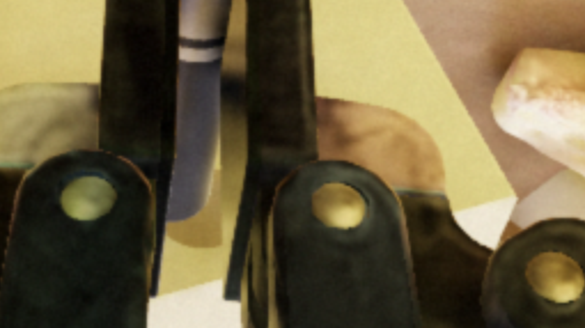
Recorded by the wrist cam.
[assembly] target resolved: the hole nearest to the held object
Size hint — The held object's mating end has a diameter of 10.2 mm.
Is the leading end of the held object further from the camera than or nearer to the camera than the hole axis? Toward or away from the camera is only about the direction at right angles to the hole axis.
nearer
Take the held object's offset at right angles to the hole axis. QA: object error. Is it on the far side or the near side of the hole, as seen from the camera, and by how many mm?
Near side, 4.2 mm
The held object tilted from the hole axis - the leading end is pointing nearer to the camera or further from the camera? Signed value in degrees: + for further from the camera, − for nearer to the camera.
-2
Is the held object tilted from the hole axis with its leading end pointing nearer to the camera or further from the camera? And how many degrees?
2 degrees nearer
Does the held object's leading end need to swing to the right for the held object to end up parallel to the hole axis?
no
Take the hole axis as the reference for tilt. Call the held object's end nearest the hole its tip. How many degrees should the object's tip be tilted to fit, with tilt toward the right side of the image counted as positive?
-2°
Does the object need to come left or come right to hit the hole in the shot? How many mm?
Right, 4.2 mm
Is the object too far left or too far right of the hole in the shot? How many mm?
Left, 4.2 mm
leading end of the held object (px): (168, 190)
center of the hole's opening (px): (199, 206)
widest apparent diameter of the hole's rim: 99 px
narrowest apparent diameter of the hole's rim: 82 px
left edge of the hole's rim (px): (150, 195)
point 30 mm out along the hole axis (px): (233, 57)
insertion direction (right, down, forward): [-0.17, 0.67, 0.72]
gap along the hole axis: 7.8 mm
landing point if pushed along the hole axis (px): (161, 226)
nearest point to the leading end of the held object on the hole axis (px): (207, 170)
